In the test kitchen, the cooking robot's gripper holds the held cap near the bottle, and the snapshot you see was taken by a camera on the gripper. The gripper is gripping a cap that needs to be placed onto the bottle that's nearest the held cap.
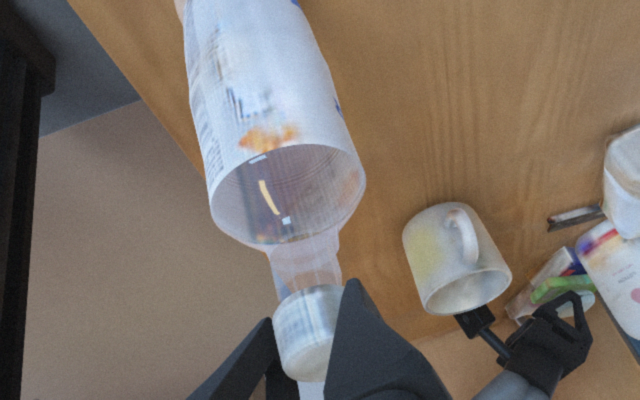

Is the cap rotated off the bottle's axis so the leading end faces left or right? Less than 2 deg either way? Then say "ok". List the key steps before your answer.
Leading end at (315, 308)
10 mm back along its center line: (322, 334)
If it were straight, that would be at (323, 336)
The difference has a component of 0.0 px right
At about 3.19 px/mm, that's 0.0 / 3.19 = 0.0 mm
Its back end leans asin(0.0 / 10) = 0° that way
So: ok
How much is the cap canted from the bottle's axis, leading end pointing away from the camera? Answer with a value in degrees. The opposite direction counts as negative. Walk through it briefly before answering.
Leading end at (315, 308)
10 mm back along its center line: (322, 334)
If it were straight, that would be at (323, 336)
The difference has a component of 1.5 px closer to the camera
At about 1.25 px/mm, that's 1.5 / 1.25 = 1.2 mm
Its back end leans asin(1.2 / 10) = 7° that way, so its leading end points farther from the camera
So: 7
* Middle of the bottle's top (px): (309, 287)
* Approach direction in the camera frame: [-0.24, -0.78, 0.58]
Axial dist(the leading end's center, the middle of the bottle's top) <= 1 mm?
No
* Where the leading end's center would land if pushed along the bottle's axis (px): (309, 285)
